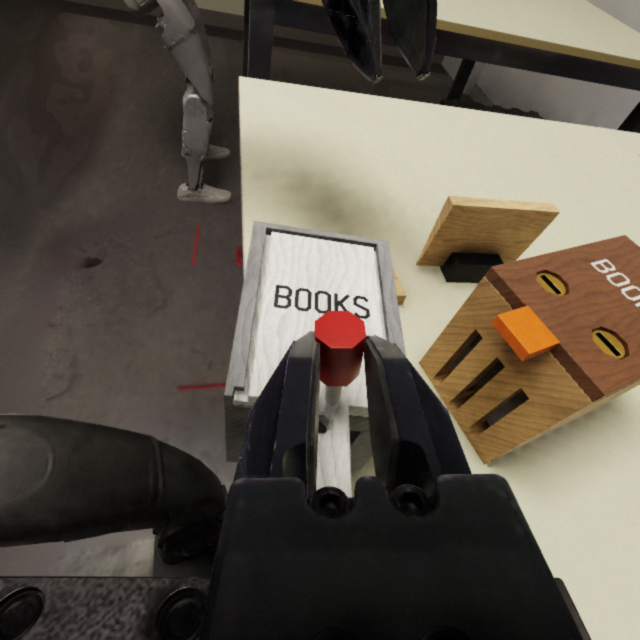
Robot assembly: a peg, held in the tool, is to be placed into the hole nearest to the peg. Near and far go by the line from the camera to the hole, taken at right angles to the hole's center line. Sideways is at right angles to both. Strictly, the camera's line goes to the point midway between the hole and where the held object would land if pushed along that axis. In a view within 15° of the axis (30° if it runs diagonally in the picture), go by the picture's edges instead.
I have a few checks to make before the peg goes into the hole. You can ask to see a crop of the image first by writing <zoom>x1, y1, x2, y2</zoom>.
<zoom>270, 340, 380, 450</zoom>
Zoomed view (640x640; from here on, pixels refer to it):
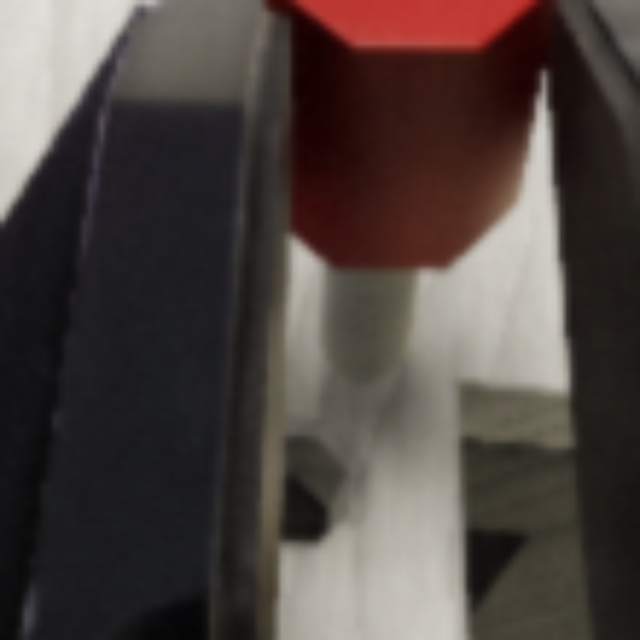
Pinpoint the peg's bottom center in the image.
(360, 368)
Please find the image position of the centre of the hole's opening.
(297, 482)
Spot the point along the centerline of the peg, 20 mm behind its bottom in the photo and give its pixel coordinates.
(380, 192)
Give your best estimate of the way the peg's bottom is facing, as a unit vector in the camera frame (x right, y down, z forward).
[-0.03, 0.68, 0.73]
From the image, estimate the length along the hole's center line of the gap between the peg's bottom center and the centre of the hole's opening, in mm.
3
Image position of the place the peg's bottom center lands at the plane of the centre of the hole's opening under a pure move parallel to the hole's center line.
(350, 389)
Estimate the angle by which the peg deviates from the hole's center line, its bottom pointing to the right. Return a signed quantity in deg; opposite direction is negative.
10.0
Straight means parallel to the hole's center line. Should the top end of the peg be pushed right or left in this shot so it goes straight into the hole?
Right.
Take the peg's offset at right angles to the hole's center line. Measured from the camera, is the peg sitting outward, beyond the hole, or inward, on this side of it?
Outward
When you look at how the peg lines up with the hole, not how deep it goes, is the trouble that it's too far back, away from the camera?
Yes
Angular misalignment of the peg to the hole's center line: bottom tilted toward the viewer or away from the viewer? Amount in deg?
1.4 degrees toward
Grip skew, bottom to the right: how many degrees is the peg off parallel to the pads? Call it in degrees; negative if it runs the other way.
-2.6
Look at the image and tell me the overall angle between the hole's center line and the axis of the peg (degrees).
10.1
